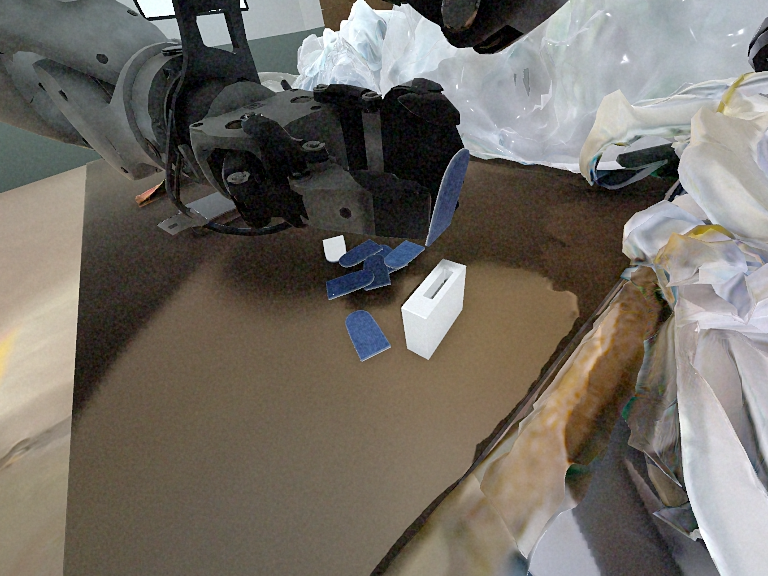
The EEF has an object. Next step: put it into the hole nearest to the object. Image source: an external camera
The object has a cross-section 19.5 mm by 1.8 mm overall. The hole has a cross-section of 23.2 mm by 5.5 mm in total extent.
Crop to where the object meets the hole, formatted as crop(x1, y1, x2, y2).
crop(300, 90, 560, 350)
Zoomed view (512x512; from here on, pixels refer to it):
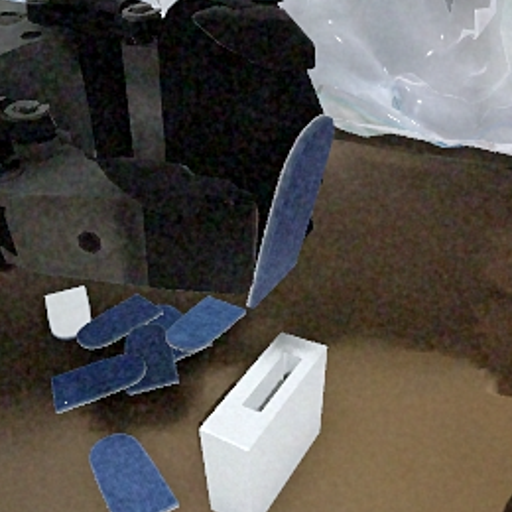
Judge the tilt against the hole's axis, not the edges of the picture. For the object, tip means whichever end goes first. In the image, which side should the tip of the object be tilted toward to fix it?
Right
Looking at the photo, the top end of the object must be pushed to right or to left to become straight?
left
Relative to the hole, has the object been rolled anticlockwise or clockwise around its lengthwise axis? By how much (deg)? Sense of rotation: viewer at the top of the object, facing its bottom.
Clockwise, 1 degree
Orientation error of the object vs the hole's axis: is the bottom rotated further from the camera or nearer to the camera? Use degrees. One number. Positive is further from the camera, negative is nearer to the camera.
8
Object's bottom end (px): [271, 284]
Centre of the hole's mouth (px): [273, 381]
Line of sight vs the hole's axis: 46 degrees
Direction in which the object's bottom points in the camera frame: [-0.05, 0.59, 0.80]
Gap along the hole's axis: 30.3 mm
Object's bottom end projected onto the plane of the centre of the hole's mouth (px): [272, 381]
